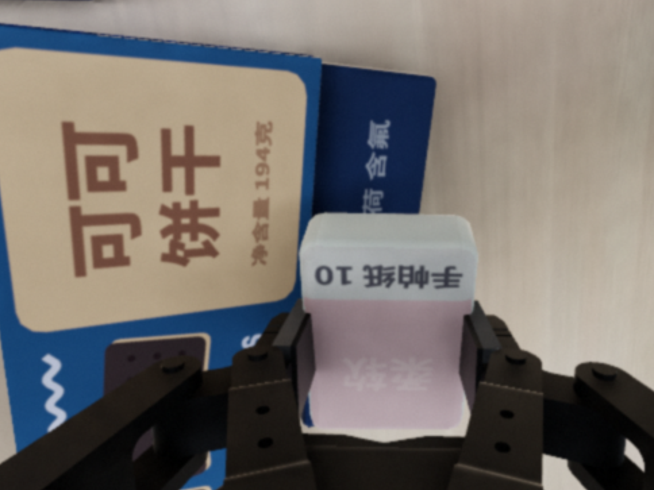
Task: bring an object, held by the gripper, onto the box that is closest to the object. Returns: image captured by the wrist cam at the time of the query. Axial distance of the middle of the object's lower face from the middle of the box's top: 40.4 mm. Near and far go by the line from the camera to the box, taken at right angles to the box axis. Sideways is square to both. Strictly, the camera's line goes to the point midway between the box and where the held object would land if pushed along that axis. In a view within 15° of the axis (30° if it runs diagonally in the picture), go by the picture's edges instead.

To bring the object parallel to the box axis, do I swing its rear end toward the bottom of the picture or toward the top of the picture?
Up

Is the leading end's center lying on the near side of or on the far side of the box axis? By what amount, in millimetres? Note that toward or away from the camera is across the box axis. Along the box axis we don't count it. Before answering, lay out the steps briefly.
Leading end at x=388, y=305, box at x=368, y=260
Gap along the axis ≈ 40.4 mm
Pushed straight on, it lands at x=346, y=264
Its miss has a component of 13.8 px to the near side
Scale that way ≈ 1.9 px/mm
Offset = 13.8 / 1.9 = 7.3 mm
Answer: Near side, 7.3 mm

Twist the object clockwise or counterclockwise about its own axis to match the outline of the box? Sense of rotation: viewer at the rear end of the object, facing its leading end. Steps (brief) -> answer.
Across its leading end, its midline runs from x=316, y=303 to x=461, y=306
Matched to the box, that would run from x=316, y=298 to x=460, y=312
So it's rolled about 5° counterclockwise
Answer: Clockwise

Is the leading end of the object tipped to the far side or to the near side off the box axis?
Far side

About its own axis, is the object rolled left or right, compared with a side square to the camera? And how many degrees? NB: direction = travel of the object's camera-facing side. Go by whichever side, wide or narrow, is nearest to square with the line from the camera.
Right, 1°

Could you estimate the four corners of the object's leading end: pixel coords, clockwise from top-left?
x=311, y=210, x=470, y=213, x=453, y=384, x=321, y=380

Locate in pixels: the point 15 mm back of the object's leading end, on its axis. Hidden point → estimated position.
x=388, y=332

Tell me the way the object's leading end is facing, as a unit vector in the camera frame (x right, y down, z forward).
[0.02, -0.42, 0.91]
